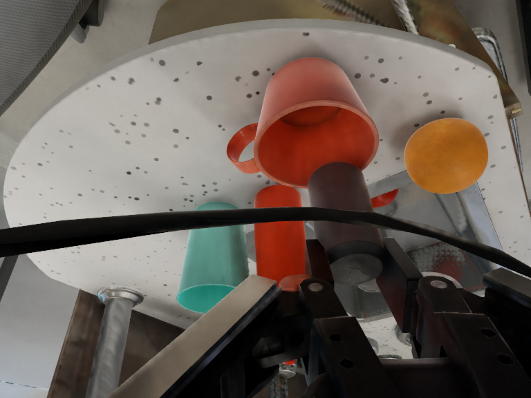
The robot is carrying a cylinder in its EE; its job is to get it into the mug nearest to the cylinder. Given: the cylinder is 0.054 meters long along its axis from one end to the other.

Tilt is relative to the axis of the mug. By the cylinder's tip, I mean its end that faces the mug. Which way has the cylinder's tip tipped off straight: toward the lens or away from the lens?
Away from the lens, by 7°.
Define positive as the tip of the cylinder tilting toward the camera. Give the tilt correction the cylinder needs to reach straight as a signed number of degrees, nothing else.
7
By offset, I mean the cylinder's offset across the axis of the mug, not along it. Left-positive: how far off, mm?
-7 mm
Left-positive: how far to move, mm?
7 mm
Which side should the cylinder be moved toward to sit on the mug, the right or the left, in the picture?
left
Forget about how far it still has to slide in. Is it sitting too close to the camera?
No
